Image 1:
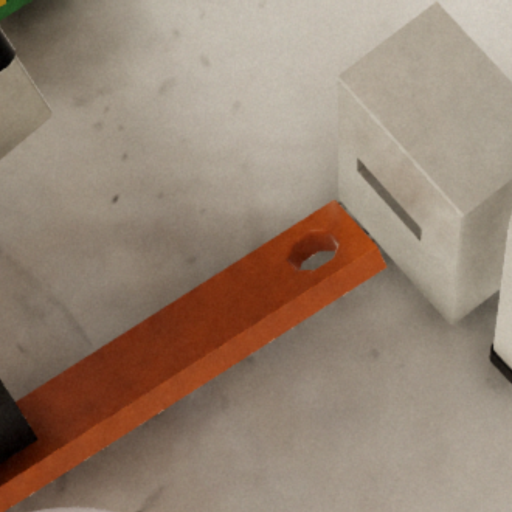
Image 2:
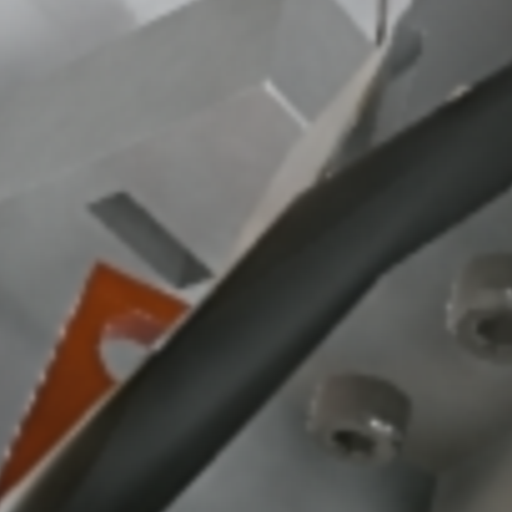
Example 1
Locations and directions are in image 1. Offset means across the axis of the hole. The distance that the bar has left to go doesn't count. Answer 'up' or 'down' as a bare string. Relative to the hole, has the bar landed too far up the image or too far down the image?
down
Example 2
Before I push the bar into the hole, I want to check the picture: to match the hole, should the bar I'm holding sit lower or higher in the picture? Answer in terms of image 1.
higher
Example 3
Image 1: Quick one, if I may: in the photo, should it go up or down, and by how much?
Up, 2.3 mm
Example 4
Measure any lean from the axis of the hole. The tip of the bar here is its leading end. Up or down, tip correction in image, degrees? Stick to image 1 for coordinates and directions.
Up 5.0°
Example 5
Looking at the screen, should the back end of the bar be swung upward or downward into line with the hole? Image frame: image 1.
downward
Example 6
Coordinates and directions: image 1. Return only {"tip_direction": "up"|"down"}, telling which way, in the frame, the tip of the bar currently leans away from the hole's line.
{"tip_direction": "down"}
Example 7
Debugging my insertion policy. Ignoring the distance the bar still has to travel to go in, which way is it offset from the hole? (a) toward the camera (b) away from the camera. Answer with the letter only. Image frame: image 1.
a
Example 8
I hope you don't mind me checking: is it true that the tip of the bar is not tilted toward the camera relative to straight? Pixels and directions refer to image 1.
No
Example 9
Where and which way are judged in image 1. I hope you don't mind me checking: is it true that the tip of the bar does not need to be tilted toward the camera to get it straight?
Yes
